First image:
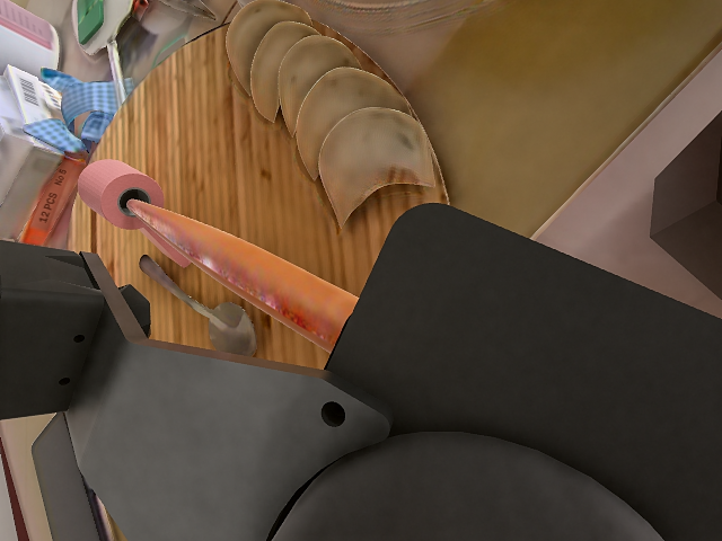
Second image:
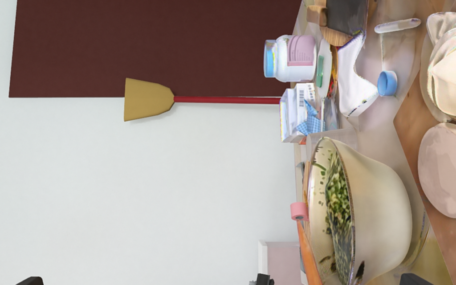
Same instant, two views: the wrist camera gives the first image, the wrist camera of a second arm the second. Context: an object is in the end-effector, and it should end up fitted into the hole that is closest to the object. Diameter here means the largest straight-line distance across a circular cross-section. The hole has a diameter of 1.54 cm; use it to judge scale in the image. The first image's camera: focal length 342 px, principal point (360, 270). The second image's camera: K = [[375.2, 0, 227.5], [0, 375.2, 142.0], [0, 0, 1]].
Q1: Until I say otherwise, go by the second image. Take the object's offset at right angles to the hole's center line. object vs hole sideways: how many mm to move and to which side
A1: 3.9 mm, right
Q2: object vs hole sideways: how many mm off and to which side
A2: 3.9 mm, left
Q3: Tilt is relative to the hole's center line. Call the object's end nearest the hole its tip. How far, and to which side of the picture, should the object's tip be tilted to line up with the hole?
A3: 8.5° to the right
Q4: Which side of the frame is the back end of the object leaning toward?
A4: Right
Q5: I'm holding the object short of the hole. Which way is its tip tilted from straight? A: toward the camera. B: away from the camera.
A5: A
